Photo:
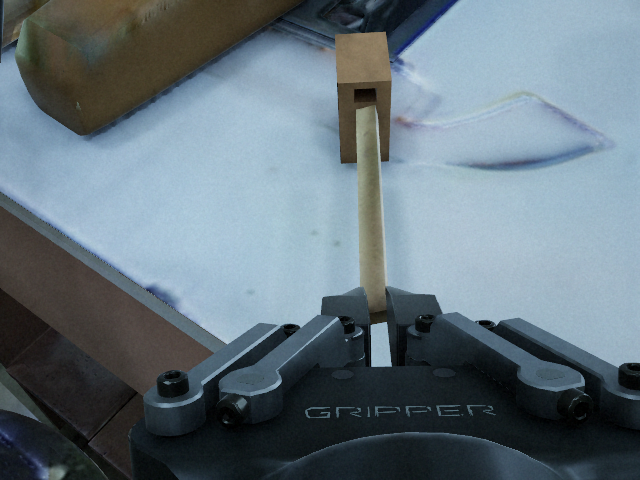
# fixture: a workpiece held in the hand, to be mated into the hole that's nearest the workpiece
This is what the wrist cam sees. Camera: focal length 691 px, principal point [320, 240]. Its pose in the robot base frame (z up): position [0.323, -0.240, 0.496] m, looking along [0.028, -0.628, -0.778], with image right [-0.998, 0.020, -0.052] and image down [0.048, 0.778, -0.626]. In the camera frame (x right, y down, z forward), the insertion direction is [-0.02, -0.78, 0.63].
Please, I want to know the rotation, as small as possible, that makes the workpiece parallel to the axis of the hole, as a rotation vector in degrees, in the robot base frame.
[-5, 0, 2]
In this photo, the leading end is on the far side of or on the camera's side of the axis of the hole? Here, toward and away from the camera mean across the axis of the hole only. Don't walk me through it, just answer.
far side
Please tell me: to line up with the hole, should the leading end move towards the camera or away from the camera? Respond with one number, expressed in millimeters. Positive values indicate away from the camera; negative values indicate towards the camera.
-2
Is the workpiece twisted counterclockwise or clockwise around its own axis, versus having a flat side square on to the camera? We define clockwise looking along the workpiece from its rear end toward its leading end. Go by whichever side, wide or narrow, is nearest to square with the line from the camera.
counterclockwise
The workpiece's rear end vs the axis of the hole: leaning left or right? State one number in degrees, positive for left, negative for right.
1
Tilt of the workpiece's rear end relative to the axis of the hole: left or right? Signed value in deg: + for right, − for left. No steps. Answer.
-1
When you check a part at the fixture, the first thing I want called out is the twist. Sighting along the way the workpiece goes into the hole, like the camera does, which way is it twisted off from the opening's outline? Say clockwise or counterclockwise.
counterclockwise
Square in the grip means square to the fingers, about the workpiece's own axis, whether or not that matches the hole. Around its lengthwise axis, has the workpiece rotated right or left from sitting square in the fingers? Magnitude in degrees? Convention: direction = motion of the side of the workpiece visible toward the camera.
15° left
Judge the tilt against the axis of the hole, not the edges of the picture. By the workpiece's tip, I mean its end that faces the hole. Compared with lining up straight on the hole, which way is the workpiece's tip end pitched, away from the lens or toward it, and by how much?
Away from the lens, 5°
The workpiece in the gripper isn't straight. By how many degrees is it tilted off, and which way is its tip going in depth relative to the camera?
5°, tip away from the camera
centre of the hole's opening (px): [365, 95]
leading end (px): [366, 112]
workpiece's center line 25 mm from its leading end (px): [368, 148]
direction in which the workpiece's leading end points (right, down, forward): [0.02, -0.72, 0.69]
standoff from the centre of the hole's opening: 9 mm
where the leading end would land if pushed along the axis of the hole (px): [365, 99]
